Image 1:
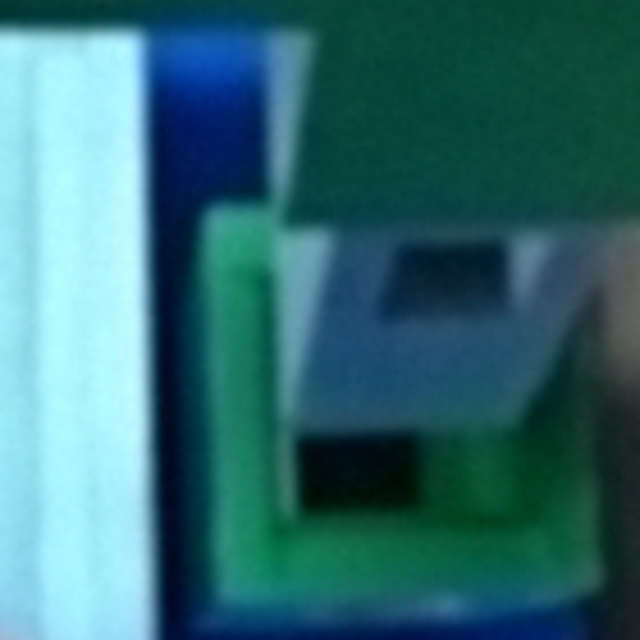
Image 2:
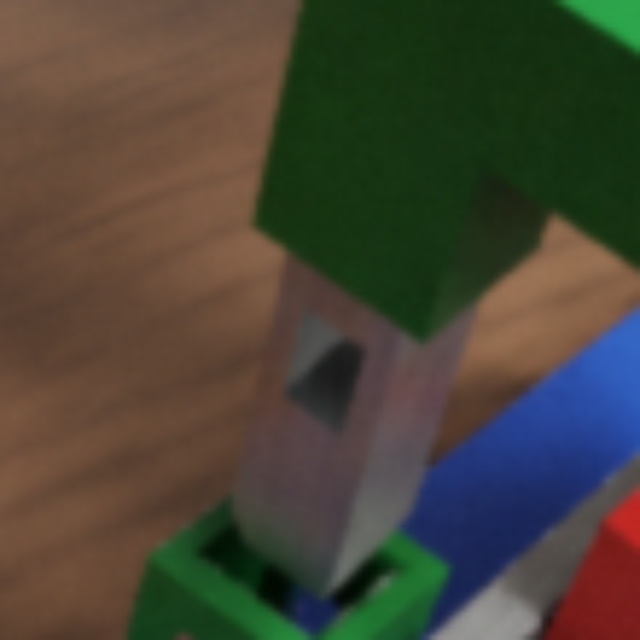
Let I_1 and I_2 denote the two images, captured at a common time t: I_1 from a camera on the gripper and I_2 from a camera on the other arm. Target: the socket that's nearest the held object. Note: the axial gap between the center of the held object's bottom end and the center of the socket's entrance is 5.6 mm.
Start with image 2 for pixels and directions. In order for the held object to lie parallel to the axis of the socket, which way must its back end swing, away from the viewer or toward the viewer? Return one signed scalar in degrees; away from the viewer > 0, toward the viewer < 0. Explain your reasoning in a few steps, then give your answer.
If it were straight, the held object would be seen about 47° from end-on
It's seen about 39° from end-on
Its back end leans 47 - 39 = 8° toward the viewer, so its leading end points away from the viewer
Answer: 8

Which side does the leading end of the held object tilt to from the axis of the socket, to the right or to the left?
Right

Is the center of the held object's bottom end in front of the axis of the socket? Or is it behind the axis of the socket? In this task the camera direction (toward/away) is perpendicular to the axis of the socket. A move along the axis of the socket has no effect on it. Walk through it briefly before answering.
Leading end at x=313, y=543, socket at x=302, y=560
Gap along the axis ≈ 5.6 mm
Pushed straight in, it lands at x=300, y=579
Its miss has a component of 19.4 px toward the viewer
Scale that way ≈ 6.31 px/mm
Offset = 19.4 / 6.31 = 3.1 mm
Answer: In front
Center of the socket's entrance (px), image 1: x=402, y=400
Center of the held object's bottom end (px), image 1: x=385, y=348
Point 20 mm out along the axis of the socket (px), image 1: x=444, y=357
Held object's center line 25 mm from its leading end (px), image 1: x=431, y=207
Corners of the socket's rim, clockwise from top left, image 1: x=270, y=278, x=522, y=272, x=536, y=519, x=278, y=529
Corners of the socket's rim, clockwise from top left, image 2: x=200, y=553, x=289, y=486, x=402, y=567, x=317, y=638
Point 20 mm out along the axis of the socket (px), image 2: x=351, y=427
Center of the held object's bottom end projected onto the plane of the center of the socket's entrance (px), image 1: x=375, y=360
